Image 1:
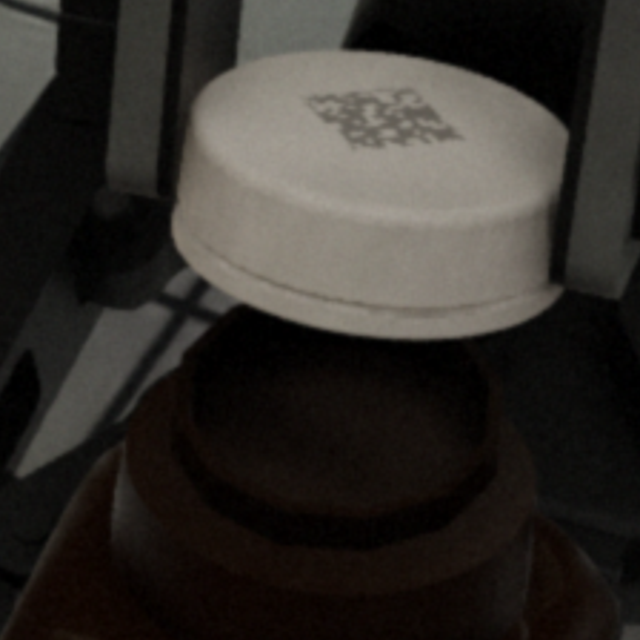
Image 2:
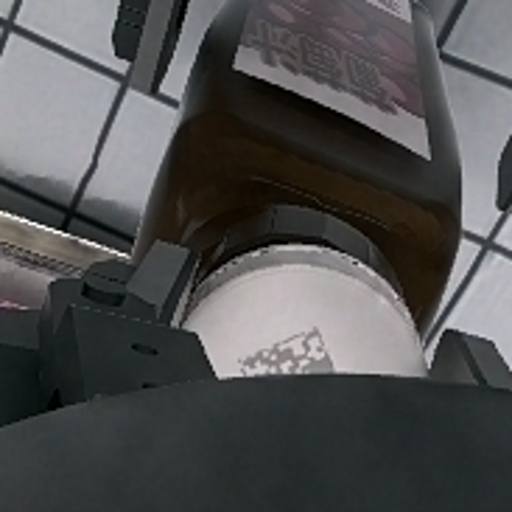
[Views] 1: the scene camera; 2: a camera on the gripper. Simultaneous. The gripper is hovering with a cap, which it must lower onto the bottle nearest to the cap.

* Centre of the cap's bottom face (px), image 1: (369, 248)
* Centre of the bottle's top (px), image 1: (339, 397)
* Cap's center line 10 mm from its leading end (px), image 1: (382, 155)
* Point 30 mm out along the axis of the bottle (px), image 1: (354, 171)
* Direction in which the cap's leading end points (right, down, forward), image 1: [-0.12, 0.90, 0.43]
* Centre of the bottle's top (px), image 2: (289, 321)
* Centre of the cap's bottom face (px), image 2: (294, 372)
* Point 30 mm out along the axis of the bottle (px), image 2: (274, 429)
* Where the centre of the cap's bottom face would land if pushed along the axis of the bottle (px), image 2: (301, 311)
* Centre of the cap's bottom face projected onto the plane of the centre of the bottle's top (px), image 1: (360, 384)
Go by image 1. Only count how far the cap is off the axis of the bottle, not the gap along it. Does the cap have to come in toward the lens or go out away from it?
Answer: in
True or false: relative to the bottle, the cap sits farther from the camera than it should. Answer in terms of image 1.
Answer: True
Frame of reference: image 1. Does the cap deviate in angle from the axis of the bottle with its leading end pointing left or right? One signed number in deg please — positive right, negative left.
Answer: -4
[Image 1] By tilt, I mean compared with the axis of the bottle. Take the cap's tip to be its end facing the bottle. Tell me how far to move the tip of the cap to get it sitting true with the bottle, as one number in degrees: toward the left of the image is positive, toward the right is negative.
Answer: -4°
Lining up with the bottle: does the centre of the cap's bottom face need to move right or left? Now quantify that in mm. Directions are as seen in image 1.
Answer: Left, 2.0 mm
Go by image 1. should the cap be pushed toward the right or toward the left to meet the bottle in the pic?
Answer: toward the left
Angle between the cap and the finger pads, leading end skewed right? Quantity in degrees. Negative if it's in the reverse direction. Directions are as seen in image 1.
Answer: 0
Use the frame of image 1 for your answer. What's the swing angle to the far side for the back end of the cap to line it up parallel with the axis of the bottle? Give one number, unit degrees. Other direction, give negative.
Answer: -17
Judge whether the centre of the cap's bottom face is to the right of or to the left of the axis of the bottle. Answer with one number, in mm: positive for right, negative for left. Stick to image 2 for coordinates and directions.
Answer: +1.9
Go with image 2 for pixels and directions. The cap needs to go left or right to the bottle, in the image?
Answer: Left
